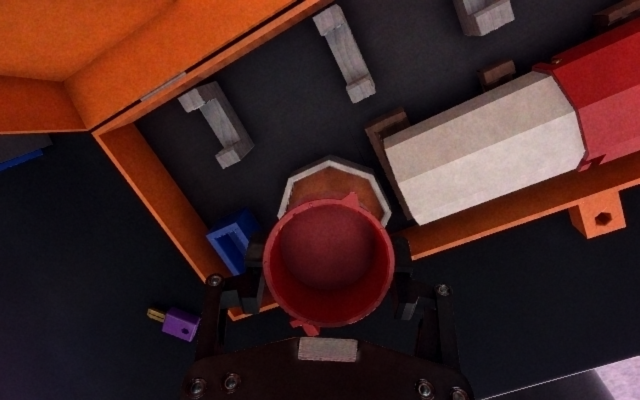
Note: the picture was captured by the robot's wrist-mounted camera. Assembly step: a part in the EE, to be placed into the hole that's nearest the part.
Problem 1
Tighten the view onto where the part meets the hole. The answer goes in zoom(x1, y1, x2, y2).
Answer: zoom(210, 80, 440, 310)
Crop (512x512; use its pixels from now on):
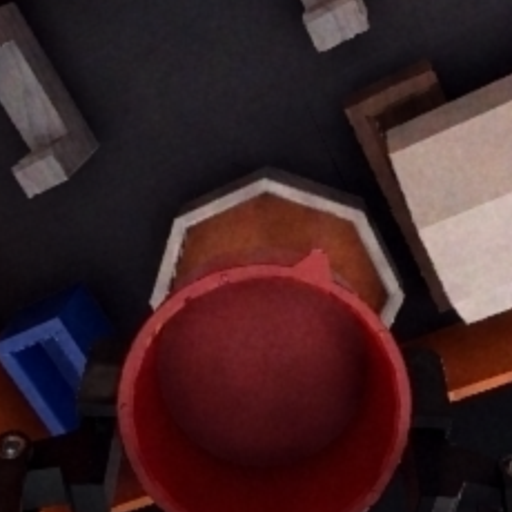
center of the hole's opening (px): (274, 300)
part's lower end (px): (262, 361)
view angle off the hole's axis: 28.1°
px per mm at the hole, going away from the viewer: 3.2
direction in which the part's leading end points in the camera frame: [0.01, -0.10, 0.99]
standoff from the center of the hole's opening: 33 mm
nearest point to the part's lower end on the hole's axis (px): (262, 363)
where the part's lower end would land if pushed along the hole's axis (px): (274, 299)

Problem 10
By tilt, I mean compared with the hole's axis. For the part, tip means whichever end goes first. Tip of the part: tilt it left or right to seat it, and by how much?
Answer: Right by 2.7°

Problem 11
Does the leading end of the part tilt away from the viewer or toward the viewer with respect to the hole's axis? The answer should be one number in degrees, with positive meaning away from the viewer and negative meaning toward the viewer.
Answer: 20.2

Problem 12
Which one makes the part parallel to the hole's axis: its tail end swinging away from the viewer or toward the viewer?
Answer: away
